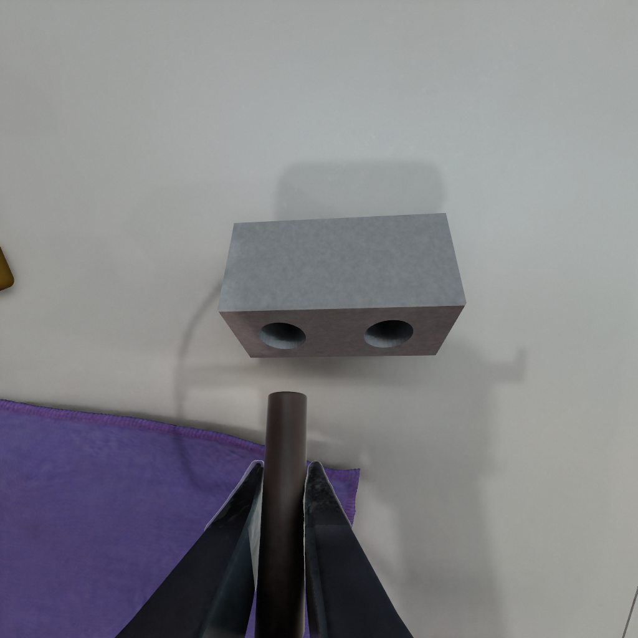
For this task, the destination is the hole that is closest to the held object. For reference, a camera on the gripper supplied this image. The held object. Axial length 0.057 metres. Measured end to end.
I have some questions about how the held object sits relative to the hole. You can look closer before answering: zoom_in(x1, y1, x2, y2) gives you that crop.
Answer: zoom_in(130, 240, 520, 630)
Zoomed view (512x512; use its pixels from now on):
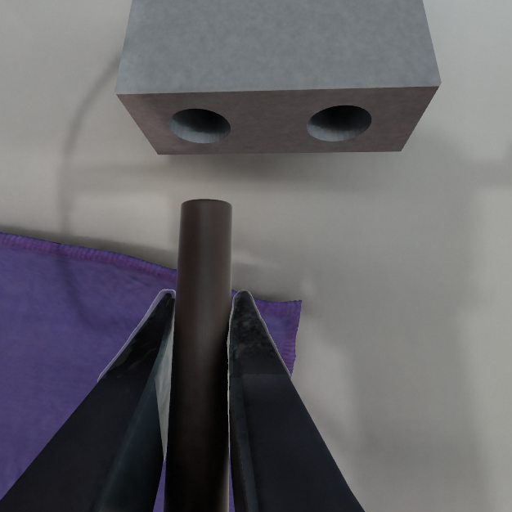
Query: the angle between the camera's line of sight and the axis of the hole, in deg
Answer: 65 degrees
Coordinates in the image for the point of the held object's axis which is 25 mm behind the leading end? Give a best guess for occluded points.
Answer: [203, 323]
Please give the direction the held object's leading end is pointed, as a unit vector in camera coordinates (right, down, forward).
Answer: [0.00, -0.93, 0.37]
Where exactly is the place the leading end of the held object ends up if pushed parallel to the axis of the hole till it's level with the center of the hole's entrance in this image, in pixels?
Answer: [211, 133]
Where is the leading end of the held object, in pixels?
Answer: [206, 204]
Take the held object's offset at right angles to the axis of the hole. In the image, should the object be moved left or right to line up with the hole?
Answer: Left
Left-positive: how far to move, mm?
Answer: 3 mm
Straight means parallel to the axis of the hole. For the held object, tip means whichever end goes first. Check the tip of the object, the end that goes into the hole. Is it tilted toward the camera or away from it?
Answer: Toward the camera
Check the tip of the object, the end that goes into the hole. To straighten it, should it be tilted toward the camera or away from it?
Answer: Away from it
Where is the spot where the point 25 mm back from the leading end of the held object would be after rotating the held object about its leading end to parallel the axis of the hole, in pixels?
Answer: [199, 323]
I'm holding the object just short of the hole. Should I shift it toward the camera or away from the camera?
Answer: I should shift it toward the camera.
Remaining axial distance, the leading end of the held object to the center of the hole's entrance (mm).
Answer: 18 mm
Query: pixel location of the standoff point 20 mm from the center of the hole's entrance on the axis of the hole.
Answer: [193, 207]
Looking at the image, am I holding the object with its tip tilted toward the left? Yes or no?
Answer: Yes
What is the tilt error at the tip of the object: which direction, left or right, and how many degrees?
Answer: Left, 2°
